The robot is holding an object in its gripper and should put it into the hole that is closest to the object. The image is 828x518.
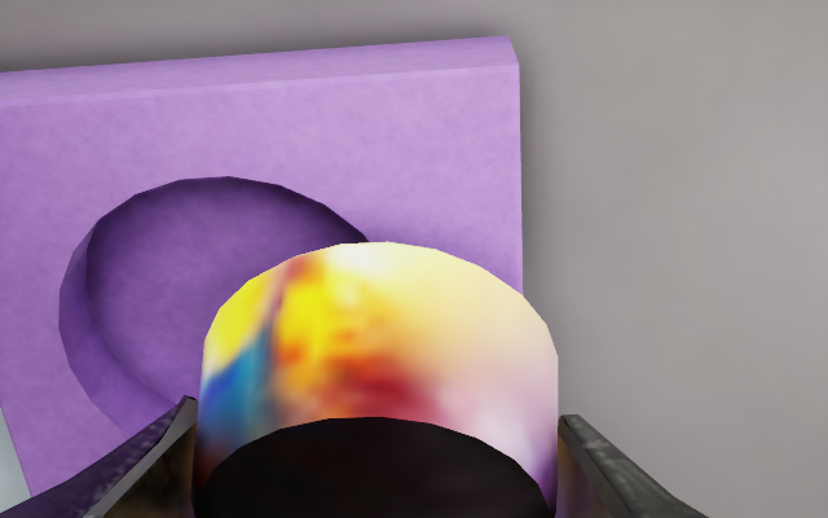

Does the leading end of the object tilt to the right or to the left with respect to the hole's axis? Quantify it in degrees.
Left, 2 deg

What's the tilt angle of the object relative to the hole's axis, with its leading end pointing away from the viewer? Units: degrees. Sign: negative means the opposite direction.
-13

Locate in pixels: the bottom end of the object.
[381, 365]

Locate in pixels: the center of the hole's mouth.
[234, 337]

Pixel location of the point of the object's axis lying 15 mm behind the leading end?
[377, 441]

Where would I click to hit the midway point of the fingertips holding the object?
[378, 401]

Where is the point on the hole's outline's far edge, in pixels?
[217, 471]

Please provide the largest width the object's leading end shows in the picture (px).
337 px

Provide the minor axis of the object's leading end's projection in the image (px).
231 px

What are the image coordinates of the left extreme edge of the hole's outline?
[57, 308]

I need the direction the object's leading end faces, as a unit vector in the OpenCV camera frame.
[0.01, -0.66, 0.75]

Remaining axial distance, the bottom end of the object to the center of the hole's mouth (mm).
7.4 mm

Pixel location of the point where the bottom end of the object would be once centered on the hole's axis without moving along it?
[227, 362]

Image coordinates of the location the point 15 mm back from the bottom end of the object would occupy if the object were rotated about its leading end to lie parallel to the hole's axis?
[378, 424]

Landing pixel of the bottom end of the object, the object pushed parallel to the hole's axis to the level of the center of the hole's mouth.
[382, 340]

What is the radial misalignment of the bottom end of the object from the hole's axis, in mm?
24.6 mm
